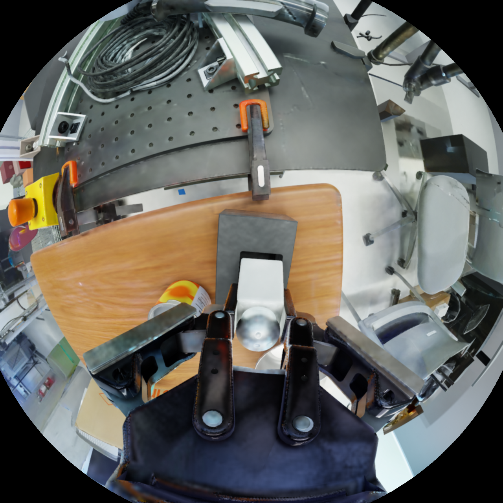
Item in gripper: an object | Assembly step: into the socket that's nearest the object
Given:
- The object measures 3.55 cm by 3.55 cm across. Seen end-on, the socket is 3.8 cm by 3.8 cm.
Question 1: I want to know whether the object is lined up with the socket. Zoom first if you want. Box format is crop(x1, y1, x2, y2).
crop(190, 230, 340, 380)
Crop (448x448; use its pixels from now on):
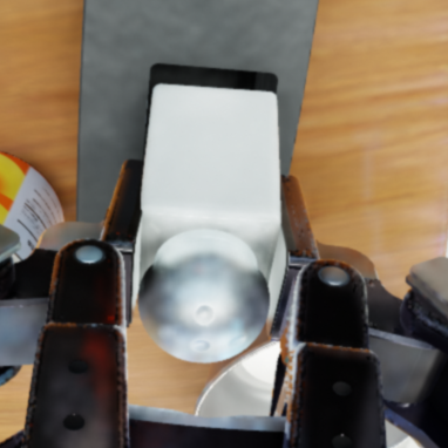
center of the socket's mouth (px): (208, 127)
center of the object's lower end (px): (211, 140)
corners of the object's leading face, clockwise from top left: (153, 81), (277, 90), (263, 194), (150, 185)
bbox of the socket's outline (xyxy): [141, 62, 279, 186]
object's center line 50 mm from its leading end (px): (206, 248)
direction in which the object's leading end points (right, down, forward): [0.06, -0.36, 0.93]
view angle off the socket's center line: 24°
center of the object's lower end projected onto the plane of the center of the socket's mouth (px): (210, 135)

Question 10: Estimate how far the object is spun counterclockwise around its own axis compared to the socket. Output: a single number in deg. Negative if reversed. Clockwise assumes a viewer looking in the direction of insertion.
3

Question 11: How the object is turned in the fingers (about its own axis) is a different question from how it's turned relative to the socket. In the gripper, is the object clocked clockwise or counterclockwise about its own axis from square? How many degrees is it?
counterclockwise, 2°

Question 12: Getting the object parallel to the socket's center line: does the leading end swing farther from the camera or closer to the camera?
farther

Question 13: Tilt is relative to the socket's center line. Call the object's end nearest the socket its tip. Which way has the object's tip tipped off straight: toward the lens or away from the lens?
Toward the lens, by 3°.

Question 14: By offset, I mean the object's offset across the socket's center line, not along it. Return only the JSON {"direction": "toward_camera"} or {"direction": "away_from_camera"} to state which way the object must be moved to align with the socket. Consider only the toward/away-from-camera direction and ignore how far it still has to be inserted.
{"direction": "toward_camera"}

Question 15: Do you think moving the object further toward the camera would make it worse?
No

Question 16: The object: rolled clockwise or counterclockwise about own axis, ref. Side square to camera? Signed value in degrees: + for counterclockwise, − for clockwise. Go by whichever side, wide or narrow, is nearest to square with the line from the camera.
-2

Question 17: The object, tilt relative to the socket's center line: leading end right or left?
right
